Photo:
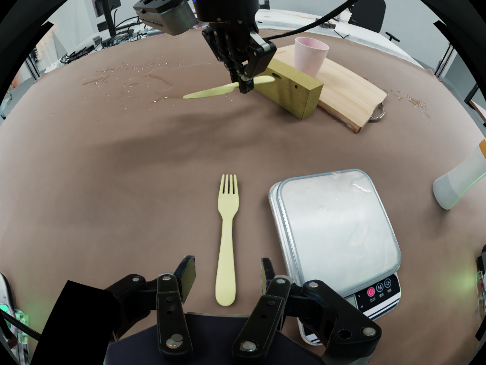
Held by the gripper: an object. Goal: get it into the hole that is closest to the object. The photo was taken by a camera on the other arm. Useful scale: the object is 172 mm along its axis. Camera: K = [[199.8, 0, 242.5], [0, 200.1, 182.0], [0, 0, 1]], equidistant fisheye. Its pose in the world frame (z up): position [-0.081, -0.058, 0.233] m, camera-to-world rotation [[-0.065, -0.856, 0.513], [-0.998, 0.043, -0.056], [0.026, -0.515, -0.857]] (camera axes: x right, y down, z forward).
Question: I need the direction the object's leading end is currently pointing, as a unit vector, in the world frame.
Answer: [0.58, -0.80, -0.16]
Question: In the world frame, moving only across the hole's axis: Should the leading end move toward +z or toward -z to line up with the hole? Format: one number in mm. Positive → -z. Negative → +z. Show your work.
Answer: Move toward the bottom of the picture ≈ -0.6 mm, along [-0.52, -0.38, -0.77]
Move away from the viewer ≈ -2.7 mm, along [0.62, 0.46, -0.64]
z: -0.6 × -0.77 + -2.7 × -0.64 = 2.2 mm
Final answer: -2.2
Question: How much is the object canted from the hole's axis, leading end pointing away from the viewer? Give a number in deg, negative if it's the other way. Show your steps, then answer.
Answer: If it were straight, the object would be seen about 47° from end-on
It's seen about 42° from end-on
Its tail end leans 47 - 42 = 5° toward the viewer, so its leading end points away from the viewer
Final answer: 5
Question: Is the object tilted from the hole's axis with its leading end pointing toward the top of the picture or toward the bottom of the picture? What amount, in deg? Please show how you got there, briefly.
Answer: Leading end at (272, 77)
50 mm back along its center line: (252, 81)
If it were straight, that would be at (252, 85)
The difference has a component of 3.9 px toward the top of the picture
At about 0.59 px/mm, that's 3.9 / 0.59 = 6.6 mm
Its tail end leans asin(6.6 / 50) = 8° that way, so its leading end points toward the bottom of the picture
Final answer: Down, 8 deg
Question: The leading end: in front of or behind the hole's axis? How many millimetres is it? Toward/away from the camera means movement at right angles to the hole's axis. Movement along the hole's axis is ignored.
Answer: Can't tell exactly from this view: somewhere between 0.0 mm and 11.0 mm behind. I'd look again from closer, or from another side.
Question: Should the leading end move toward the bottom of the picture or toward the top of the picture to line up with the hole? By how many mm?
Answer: Up, 0.6 mm
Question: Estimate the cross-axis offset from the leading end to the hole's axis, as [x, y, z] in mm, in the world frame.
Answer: [-1.4, -1.0, 2.2]
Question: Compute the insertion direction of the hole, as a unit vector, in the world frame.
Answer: [0.60, -0.80, 0.00]
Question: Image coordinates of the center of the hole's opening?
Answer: (276, 76)
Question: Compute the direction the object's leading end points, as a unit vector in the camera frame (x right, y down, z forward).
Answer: [0.75, -0.45, 0.48]
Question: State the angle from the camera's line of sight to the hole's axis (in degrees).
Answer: 46 deg
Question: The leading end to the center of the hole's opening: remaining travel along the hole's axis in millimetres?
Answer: Hard to tell from this far: roughly 0 to 25 mm. A closer look would help.
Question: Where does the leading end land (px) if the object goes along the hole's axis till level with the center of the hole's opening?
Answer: (276, 76)
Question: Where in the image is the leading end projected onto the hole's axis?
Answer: (273, 77)
